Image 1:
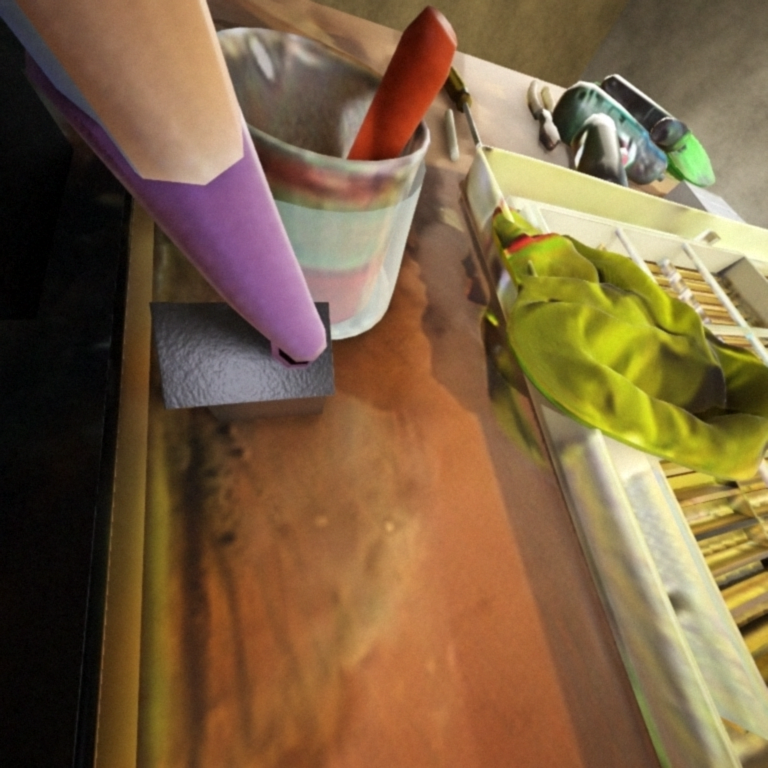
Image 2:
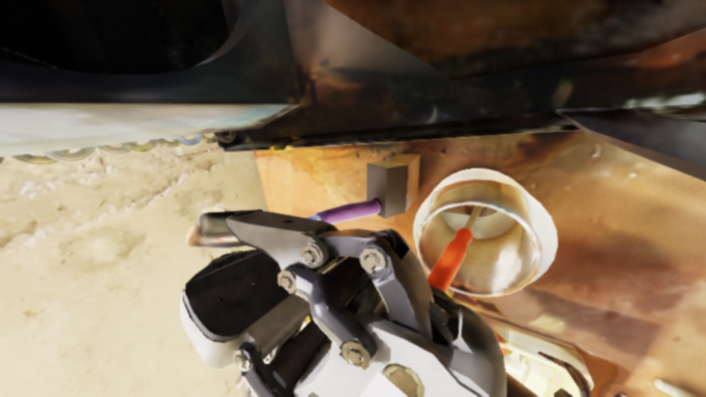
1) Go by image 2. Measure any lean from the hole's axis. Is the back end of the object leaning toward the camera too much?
Yes
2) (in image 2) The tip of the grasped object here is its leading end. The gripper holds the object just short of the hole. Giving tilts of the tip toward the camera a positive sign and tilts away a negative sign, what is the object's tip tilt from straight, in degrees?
-17°
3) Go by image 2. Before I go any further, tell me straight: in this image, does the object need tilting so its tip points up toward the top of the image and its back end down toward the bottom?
Yes
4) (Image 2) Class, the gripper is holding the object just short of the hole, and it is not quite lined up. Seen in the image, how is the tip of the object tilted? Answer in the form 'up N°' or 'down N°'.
down 3°
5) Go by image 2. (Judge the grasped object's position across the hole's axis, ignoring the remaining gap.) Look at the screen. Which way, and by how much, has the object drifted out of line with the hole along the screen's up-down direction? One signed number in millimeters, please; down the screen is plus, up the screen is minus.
+2.8 mm
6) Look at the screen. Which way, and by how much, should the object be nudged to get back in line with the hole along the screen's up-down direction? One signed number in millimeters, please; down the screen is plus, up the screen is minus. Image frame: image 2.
-2.8 mm
